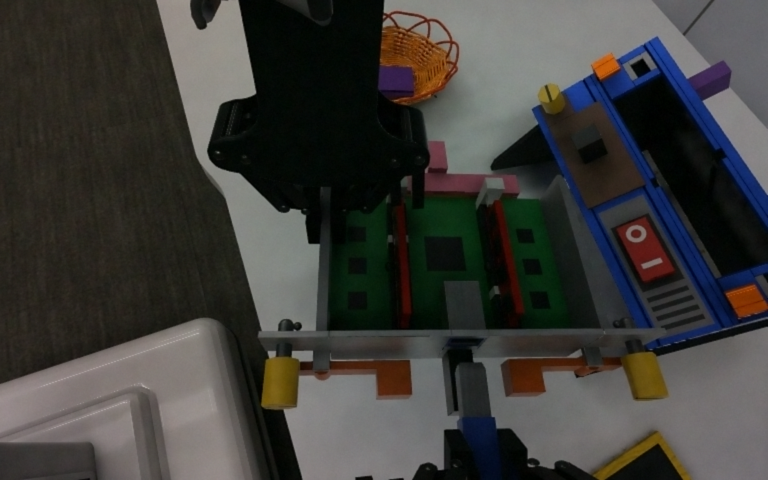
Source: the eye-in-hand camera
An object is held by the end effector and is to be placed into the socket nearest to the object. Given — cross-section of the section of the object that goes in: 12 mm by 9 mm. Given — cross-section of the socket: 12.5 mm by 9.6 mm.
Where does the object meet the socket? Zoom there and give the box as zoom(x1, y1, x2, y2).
zoom(390, 310, 550, 470)
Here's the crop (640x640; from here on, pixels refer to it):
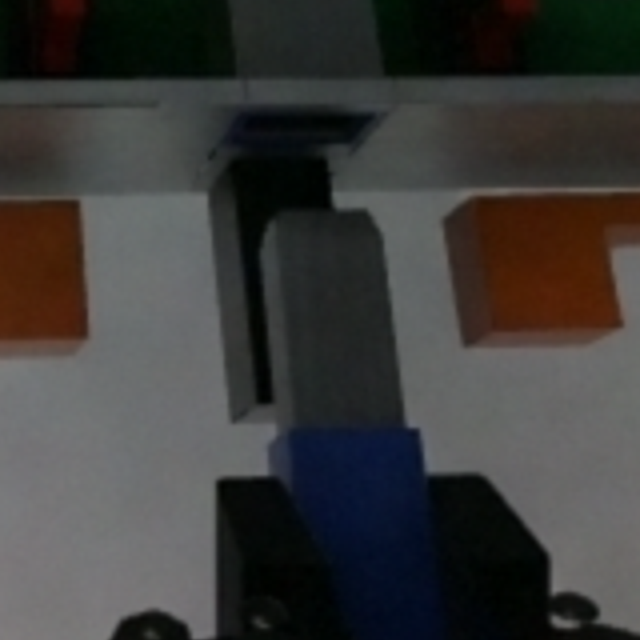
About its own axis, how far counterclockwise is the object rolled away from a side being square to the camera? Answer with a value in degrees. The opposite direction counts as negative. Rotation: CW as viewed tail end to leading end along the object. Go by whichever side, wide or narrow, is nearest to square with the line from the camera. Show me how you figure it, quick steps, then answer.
Across its leading end, its midline runs from (269, 216) to (365, 215)
Square to the camera, that would run from (268, 219) to (366, 213)
So it's rolled about 14° clockwise
So: -14
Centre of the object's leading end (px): (317, 216)
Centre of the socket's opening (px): (302, 129)
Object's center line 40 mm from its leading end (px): (361, 613)
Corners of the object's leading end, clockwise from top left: (276, 208), (374, 207), (357, 223), (262, 224)
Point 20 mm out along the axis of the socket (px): (324, 310)
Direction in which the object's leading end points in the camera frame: [-0.02, -0.88, 0.48]
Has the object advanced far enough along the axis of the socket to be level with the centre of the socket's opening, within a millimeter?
No
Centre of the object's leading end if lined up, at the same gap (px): (312, 212)
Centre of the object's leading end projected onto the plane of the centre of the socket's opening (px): (307, 133)
